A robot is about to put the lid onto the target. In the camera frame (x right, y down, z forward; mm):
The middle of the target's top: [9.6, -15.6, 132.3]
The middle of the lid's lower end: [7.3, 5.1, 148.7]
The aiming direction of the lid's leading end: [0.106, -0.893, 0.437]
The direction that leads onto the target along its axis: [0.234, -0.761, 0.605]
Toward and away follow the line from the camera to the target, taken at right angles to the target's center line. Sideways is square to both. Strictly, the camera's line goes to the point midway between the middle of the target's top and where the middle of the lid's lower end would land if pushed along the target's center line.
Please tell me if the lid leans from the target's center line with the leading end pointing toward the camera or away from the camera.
Toward
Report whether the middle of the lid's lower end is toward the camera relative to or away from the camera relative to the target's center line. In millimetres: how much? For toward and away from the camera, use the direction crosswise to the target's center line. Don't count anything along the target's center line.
Away, 25.6 mm
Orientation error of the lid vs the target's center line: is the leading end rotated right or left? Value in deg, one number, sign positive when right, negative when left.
-9
